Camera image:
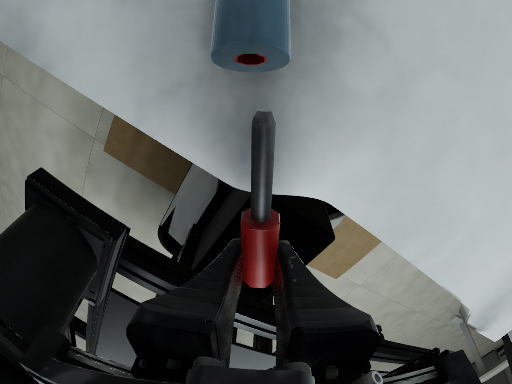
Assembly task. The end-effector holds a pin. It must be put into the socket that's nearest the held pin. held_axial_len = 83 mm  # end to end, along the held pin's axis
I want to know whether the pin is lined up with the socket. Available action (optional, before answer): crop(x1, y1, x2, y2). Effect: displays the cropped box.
crop(150, 50, 350, 250)
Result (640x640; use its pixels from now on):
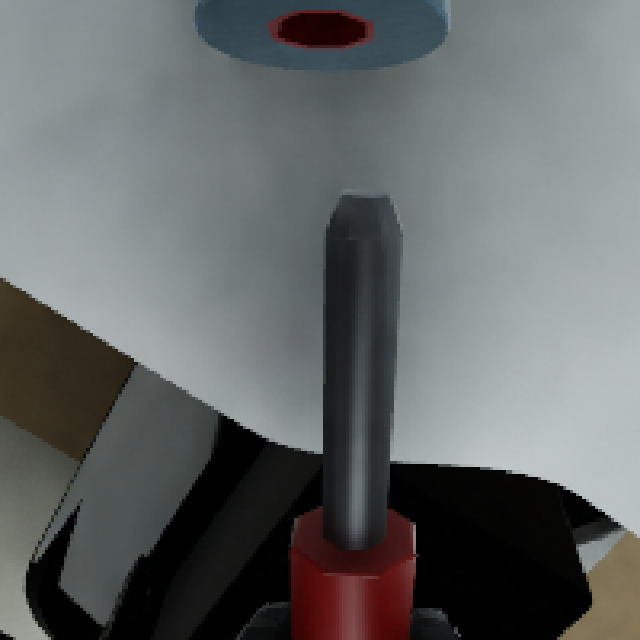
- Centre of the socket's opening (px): [321, 30]
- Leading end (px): [365, 192]
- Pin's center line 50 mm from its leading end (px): [352, 570]
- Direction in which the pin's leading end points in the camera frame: [0.02, -0.85, -0.53]
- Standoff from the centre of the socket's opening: 0.0156 m
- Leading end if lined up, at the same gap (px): [316, 178]
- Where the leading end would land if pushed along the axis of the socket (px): [368, 53]
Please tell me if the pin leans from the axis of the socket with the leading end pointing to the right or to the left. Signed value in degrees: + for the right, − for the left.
-0.4
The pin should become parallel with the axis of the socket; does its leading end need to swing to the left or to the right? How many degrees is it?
Right, 0.4°
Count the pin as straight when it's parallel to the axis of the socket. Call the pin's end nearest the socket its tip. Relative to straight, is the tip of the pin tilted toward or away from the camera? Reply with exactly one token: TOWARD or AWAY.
TOWARD
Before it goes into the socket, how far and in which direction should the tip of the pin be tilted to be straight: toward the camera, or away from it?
24.1° away from the camera
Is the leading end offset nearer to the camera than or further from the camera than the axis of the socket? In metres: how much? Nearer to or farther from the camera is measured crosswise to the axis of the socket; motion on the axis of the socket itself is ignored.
Further, 0.0060 m
